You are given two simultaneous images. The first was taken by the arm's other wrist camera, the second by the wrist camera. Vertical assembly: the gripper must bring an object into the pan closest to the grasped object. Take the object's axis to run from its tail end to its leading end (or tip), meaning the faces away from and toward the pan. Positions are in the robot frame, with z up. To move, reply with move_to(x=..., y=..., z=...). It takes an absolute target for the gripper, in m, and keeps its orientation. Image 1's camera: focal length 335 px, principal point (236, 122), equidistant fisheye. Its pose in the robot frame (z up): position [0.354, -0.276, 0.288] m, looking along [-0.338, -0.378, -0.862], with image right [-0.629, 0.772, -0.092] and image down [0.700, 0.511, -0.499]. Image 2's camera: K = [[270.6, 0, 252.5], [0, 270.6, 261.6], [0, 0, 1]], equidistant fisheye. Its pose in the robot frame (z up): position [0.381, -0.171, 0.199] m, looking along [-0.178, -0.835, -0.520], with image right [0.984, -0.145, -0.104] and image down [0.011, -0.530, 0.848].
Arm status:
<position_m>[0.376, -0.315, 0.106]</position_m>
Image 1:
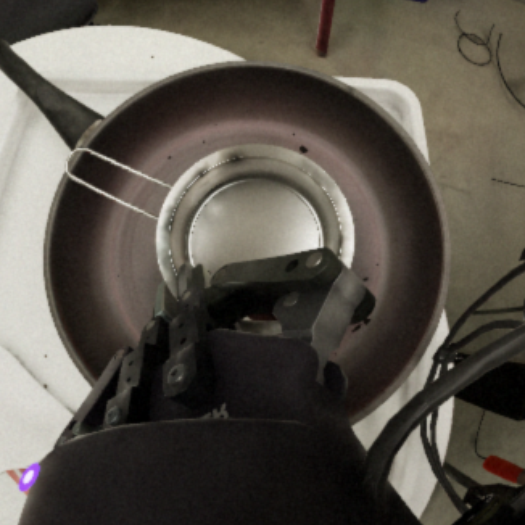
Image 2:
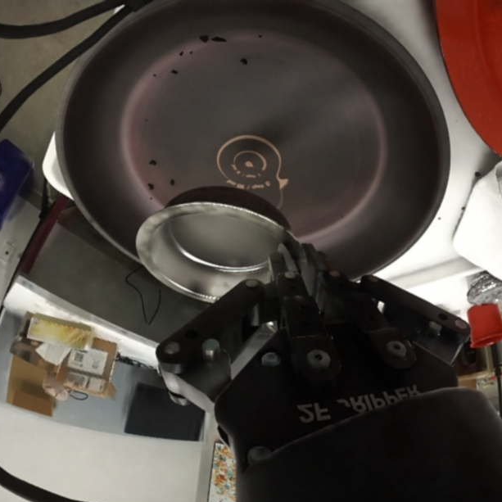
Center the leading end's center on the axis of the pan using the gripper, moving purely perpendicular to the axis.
move_to(x=0.378, y=-0.330, z=0.106)
